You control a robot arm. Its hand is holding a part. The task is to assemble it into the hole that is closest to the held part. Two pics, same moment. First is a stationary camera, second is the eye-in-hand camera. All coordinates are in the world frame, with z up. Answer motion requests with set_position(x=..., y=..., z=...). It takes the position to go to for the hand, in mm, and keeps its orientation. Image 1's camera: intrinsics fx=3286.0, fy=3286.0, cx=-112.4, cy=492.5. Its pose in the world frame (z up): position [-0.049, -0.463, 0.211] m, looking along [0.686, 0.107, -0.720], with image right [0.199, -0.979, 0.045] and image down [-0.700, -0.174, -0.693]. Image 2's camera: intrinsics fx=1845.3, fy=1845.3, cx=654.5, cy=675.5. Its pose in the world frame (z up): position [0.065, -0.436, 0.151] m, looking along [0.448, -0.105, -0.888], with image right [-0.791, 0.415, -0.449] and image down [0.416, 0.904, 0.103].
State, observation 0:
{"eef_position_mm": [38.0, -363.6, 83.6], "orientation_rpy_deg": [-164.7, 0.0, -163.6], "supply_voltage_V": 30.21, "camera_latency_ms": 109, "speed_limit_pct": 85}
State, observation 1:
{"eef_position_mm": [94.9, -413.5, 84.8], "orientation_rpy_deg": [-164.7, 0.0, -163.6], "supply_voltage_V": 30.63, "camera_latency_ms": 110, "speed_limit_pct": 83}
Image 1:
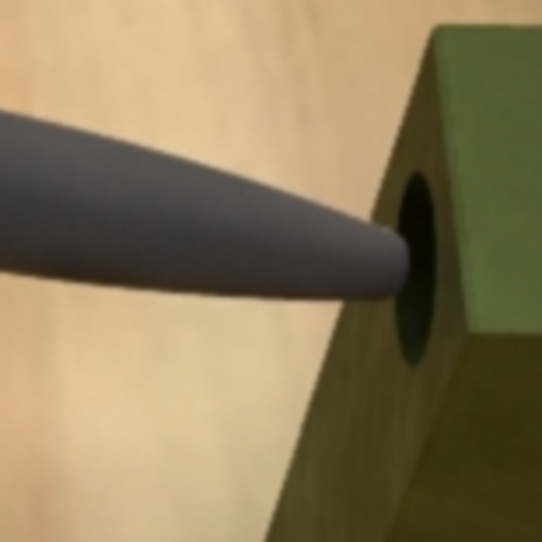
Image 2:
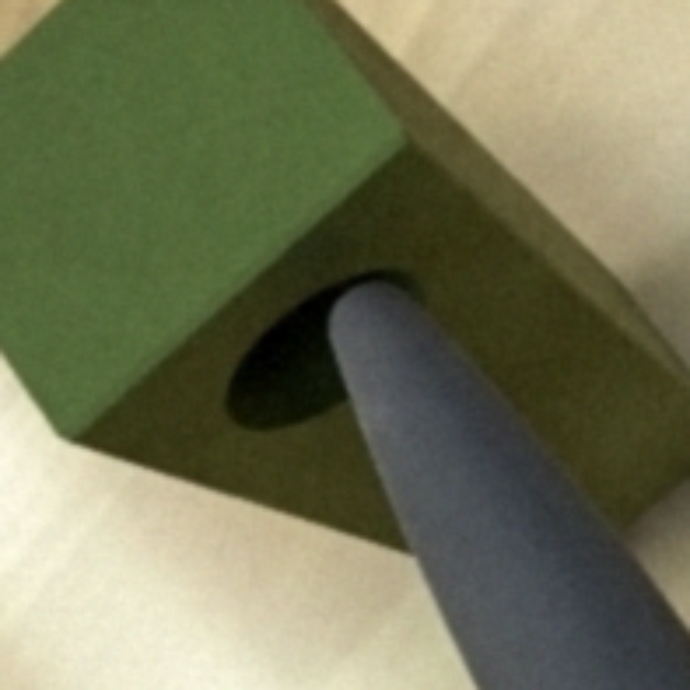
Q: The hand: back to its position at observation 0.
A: set_position(x=38.0, y=-363.6, z=83.6)

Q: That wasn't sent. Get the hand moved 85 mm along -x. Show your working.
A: Now at [94.9, -413.5, 84.8]
Move by [-85.0, 0.0, 0.0]
x: 94.9 - 85.0 = 9.9
y: -413.5 + 0.0 = -413.5
z: 84.8 + 0.0 = 84.8
Answer: set_position(x=9.9, y=-413.5, z=84.8)

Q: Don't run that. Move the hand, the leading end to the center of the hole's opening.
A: set_position(x=101.3, y=-414.8, z=79.5)
